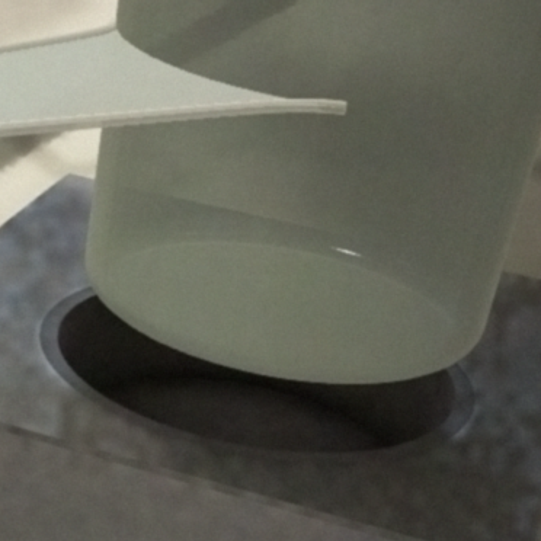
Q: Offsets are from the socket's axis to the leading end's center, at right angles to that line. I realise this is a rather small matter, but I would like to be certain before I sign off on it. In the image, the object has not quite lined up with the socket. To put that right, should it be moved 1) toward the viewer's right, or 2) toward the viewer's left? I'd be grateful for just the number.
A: 2
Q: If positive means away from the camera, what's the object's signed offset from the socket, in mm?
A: -1.7 mm
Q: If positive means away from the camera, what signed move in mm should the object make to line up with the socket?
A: +1.7 mm
